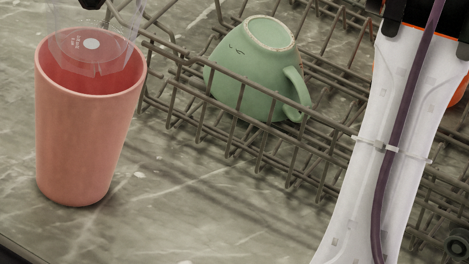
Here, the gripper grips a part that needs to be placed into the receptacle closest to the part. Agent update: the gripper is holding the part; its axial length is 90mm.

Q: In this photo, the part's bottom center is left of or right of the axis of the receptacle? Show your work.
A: Bottom at [90, 49], receptacle at [91, 60]
Gap along the axis ≈ 3.2 mm
Pushed straight in, it lands at [90, 52]
Its miss has a component of 2.1 px left
Scale that way ≈ 1.29 px/mm
Offset = 2.1 / 1.29 = 1.6 mm
Answer: left
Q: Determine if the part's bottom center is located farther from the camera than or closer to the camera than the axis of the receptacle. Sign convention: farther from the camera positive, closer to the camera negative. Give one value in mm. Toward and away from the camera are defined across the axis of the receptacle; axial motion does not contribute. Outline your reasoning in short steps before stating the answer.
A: Bottom at [90, 49], receptacle at [91, 60]
Gap along the axis ≈ 3.2 mm
Pushed straight in, it lands at [90, 52]
Its miss has a component of 7.7 px farther from the camera
Scale that way ≈ 0.79 px/mm
Offset = 7.7 / 0.79 = 9.7 mm
Answer: 9.7
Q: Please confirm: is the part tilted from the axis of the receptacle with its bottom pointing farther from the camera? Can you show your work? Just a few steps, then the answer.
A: If it were straight, the part would be seen about 52° from end-on
It's seen about 49° from end-on
Its upper end leans 52 - 49 = 3° closer to the camera, so its bottom points farther from the camera
Answer: yes
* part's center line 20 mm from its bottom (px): [92, 30]
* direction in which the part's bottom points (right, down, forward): [-0.13, 0.72, 0.68]
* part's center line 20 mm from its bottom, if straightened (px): [93, 29]
